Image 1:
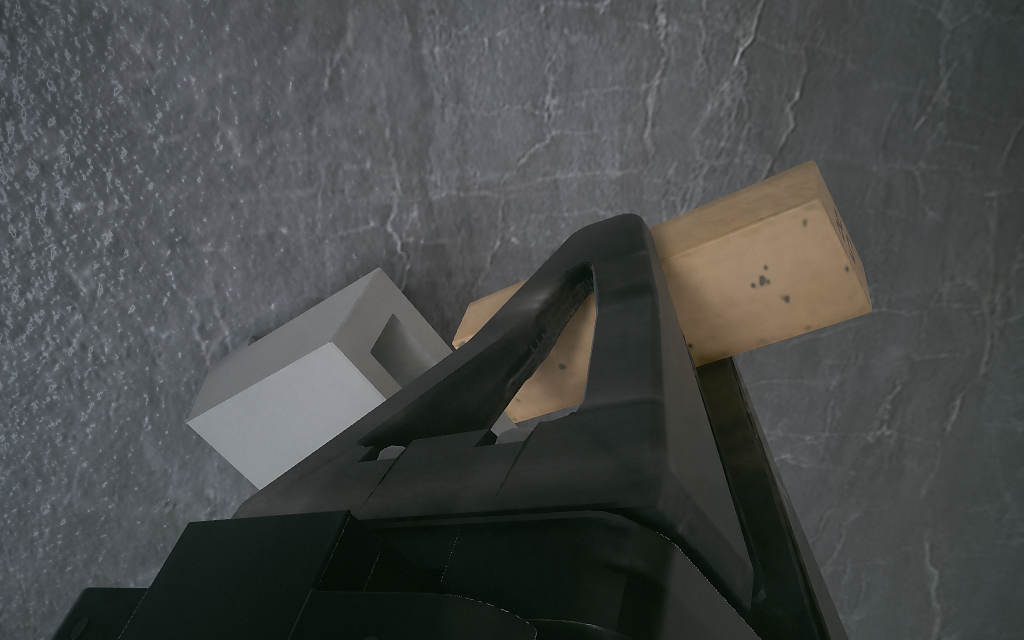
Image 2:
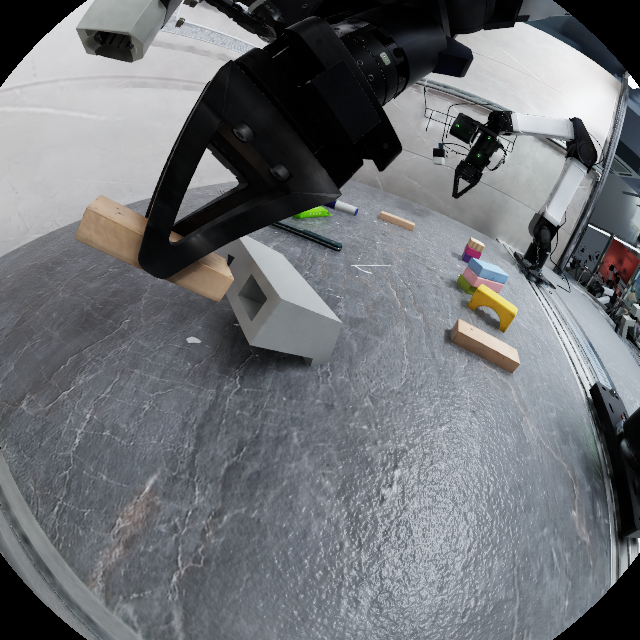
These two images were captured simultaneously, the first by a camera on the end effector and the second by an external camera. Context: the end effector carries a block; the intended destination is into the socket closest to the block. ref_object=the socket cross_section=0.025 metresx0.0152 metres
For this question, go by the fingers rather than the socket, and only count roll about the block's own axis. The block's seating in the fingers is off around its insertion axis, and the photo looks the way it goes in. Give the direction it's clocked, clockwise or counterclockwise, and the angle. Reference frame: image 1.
clockwise, 8°
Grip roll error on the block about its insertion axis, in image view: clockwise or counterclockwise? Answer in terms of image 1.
clockwise
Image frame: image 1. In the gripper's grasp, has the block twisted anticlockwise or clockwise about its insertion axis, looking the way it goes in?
Clockwise
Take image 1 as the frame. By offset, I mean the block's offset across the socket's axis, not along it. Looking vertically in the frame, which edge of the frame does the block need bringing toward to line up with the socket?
The top edge
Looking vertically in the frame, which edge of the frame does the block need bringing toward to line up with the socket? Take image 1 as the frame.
The top edge
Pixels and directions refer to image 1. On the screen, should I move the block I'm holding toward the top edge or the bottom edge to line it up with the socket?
top
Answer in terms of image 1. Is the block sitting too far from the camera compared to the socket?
Yes
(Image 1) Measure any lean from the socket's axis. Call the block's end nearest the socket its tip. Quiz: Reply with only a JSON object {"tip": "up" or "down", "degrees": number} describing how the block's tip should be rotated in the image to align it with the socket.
{"tip": "down", "degrees": 4}
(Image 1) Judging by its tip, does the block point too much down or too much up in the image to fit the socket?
up
